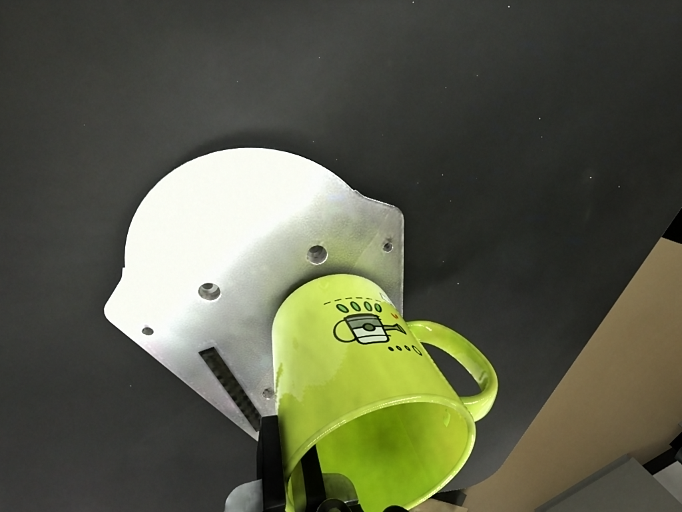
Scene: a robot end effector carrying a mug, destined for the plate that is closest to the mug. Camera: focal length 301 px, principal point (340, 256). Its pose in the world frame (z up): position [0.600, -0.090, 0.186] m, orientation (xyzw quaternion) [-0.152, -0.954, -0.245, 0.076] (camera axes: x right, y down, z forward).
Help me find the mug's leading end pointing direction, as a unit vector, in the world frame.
[0.03, 0.01, -1.00]
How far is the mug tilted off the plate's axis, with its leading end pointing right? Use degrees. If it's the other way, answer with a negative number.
-1.4
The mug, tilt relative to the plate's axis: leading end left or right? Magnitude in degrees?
1.4 degrees left
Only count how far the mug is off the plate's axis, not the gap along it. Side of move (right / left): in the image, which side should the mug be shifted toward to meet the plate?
Left
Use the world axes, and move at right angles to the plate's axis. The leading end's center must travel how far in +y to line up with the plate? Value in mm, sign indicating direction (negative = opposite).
+15
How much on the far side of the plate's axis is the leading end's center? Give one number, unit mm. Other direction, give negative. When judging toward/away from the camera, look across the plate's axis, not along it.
-18
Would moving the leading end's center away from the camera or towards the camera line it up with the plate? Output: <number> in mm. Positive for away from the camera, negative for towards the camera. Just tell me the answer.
+18
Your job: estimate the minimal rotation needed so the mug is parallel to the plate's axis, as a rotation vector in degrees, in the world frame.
[-1, 1, 0]
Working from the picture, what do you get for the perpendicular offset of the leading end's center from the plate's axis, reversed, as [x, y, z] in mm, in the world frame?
[29.2, 14.6, 0.0]
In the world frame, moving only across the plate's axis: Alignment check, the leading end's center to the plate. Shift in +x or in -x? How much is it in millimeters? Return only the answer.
29 mm +x
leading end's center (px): (333, 325)
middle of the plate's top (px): (299, 348)
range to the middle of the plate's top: 23.0 cm
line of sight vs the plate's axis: 43.8 degrees
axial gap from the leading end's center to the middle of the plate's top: 6 mm
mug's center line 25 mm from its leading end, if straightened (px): (341, 351)
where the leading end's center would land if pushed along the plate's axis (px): (332, 320)
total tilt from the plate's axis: 1.6 degrees
